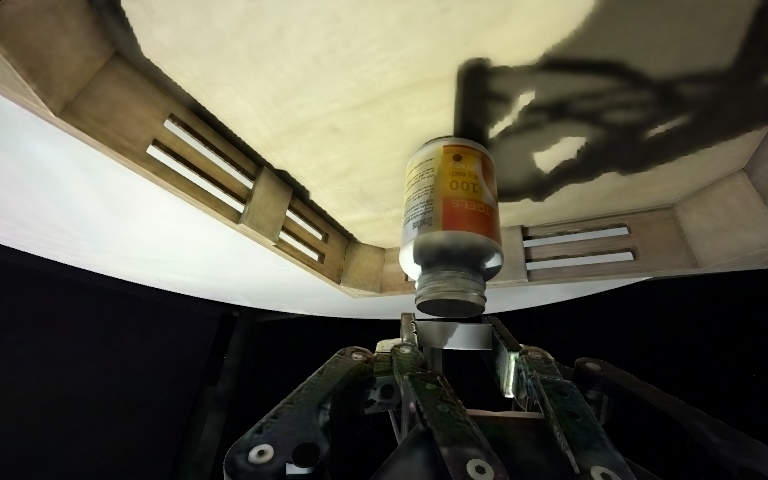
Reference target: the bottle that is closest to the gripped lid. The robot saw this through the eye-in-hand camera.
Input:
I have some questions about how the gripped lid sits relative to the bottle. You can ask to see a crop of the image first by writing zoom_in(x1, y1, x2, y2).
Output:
zoom_in(390, 240, 530, 380)
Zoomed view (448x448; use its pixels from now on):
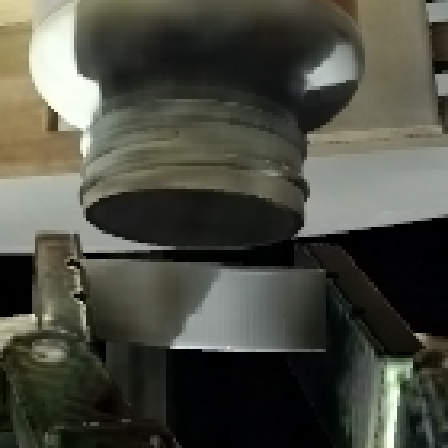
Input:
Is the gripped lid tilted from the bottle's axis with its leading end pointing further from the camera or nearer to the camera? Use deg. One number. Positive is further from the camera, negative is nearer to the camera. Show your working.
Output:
If it were straight, the gripped lid would be seen about 76° from end-on
It's seen about 89° from end-on
Its tail end leans 89 - 76 = 13° further from the camera, so its leading end points nearer to the camera
=> -13
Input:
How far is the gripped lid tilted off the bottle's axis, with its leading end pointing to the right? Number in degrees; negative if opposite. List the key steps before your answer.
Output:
Leading end at [194, 264]
10 mm back along its center line: [194, 330]
If it were straight, that would be at [194, 329]
The difference has a component of 0.5 px to the right
At about 6.58 px/mm, that's 0.5 / 6.58 = 0.1 mm
Its tail end leans asin(0.1 / 10) = 1° that way, so its leading end points to the left
=> -1
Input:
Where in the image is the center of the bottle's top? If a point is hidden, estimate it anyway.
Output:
[191, 221]
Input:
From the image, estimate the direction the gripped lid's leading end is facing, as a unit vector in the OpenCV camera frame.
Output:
[0.04, -0.96, 0.27]
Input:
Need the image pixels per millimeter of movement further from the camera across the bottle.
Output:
1.8
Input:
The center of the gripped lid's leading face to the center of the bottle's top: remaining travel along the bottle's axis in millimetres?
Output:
6.0 mm
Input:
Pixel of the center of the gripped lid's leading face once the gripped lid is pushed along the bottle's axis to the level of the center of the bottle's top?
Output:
[193, 227]
